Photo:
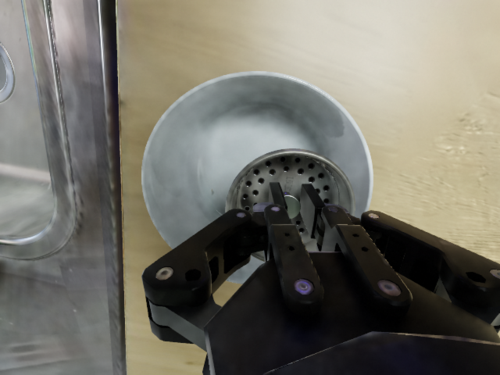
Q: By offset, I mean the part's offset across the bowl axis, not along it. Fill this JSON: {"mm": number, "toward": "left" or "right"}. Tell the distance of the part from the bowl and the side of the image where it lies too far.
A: {"mm": 23.9, "toward": "right"}
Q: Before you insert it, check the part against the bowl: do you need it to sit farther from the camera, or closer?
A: Farther
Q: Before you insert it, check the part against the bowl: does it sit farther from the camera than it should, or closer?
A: Closer
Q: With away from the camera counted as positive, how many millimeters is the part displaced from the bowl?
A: -4.5 mm
